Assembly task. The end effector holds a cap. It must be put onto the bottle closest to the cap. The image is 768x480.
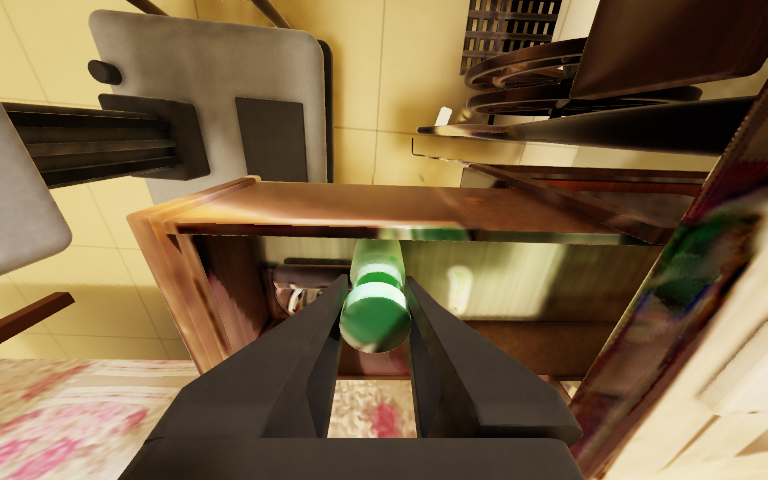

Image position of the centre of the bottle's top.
(377, 291)

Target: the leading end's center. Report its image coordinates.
(375, 309)

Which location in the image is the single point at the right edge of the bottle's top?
(403, 292)

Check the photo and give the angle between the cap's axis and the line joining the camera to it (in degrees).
38°

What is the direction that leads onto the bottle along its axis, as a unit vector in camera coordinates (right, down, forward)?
[-0.02, -0.43, 0.90]

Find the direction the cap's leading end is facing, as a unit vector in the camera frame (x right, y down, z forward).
[-0.03, -0.36, 0.93]

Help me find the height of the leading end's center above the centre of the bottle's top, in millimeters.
10.2 mm

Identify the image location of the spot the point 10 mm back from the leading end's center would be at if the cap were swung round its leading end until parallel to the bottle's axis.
(375, 326)

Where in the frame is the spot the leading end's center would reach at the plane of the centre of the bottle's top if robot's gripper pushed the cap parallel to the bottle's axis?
(376, 294)

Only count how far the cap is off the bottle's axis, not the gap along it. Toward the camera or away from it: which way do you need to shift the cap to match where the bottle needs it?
Toward

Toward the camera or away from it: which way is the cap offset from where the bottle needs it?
Away

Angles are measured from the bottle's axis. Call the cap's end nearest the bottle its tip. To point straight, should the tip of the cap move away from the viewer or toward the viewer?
toward

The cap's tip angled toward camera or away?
away

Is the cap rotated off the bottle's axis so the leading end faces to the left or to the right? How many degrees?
0°

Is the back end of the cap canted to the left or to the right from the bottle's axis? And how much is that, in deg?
0°
